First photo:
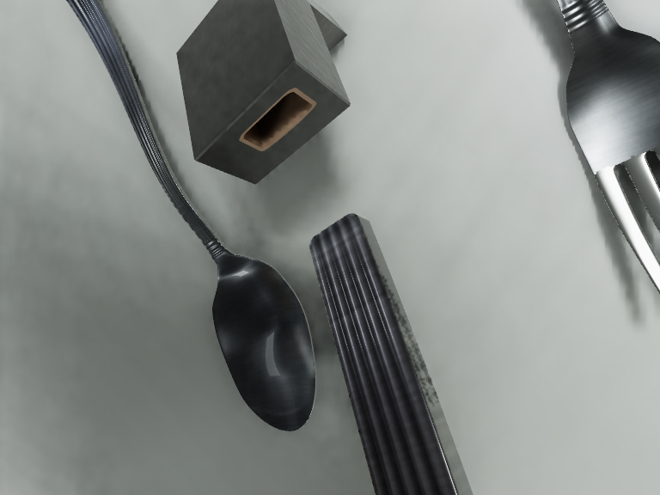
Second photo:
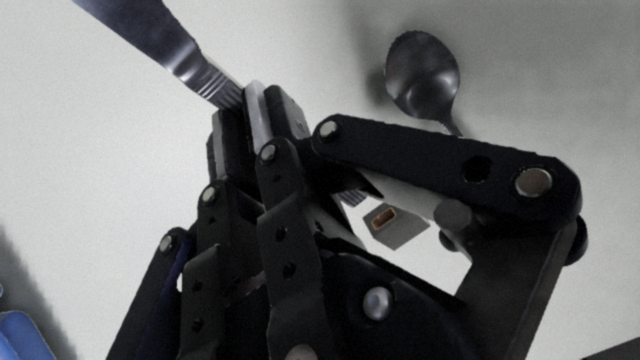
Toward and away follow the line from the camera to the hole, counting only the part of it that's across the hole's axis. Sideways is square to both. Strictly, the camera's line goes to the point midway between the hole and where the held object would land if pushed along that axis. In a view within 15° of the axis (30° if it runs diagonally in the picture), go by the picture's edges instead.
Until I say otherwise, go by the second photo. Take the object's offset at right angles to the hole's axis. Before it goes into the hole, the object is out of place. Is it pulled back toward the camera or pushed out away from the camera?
Pushed out
